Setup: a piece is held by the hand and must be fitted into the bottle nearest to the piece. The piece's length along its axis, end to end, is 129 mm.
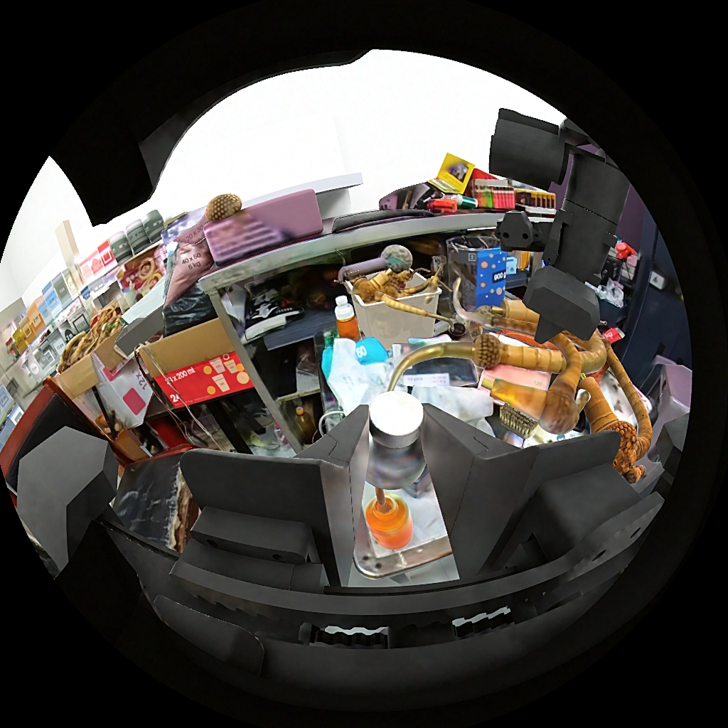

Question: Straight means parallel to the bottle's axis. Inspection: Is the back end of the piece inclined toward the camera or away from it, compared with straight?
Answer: The back end is inclined 8° toward the camera.
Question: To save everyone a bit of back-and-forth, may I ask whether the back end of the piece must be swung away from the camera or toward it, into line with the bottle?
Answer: Away
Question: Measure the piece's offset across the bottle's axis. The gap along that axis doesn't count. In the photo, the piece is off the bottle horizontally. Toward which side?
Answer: The left side
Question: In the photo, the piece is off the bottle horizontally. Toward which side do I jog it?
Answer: The right side
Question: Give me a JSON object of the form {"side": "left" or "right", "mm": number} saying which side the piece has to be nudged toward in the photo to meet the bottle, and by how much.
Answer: {"side": "right", "mm": 1.5}
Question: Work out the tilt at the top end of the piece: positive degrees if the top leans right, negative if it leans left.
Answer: +7°
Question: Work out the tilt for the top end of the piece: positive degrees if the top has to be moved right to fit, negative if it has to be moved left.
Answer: -7°
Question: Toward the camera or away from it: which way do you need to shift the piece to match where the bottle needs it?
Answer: Away
